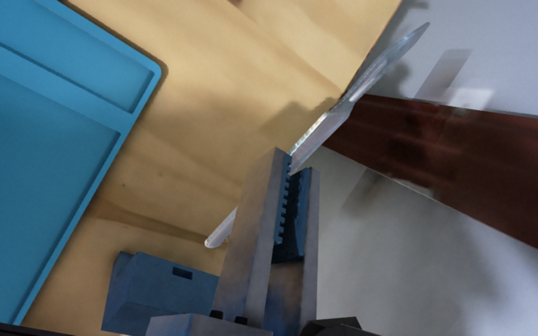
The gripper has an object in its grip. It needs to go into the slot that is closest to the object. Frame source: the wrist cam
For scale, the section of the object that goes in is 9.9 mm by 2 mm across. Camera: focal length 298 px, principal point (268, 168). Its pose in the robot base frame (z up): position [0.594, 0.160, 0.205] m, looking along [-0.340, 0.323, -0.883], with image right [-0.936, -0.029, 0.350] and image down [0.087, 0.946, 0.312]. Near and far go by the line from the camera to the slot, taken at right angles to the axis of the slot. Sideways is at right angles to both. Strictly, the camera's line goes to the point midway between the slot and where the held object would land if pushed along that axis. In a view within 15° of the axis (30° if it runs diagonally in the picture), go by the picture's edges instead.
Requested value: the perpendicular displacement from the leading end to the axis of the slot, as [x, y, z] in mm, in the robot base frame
[4.0, -0.5, 4.6]

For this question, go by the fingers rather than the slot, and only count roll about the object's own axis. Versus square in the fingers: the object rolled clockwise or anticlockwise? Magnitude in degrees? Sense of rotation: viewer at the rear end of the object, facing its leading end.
Anticlockwise, 10°

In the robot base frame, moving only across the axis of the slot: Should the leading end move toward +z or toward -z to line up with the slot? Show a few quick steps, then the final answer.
Move to the right ≈ -0.5 mm, along [-0.61, 0.61, 0.50]
Move away from the viewer ≈ -6.1 mm, along [-0.61, 0.04, -0.80]
z: -0.5 × 0.5 + -6.1 × -0.8 = 4.6 mm
Answer: +z

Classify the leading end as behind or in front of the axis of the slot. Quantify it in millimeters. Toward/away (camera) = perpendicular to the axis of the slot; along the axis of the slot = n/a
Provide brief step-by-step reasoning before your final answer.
Leading end at (208, 246), slot at (182, 273)
Gap along the axis ≈ 23.3 mm
Pushed straight in, it lands at (188, 268)
Its miss has a component of 7.9 px away from the viewer
Scale that way ≈ 1.3 px/mm
Offset = 7.9 / 1.3 = 6.1 mm
Answer: Behind, 6.1 mm

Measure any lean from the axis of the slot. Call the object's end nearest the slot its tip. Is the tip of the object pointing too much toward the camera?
No

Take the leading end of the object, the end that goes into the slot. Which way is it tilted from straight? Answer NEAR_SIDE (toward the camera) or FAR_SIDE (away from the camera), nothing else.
FAR_SIDE
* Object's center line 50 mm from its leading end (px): (257, 196)
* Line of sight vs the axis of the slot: 43°
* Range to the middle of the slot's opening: 19.8 cm
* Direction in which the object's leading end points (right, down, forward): [-0.60, 0.64, 0.48]
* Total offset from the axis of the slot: 6.1 mm
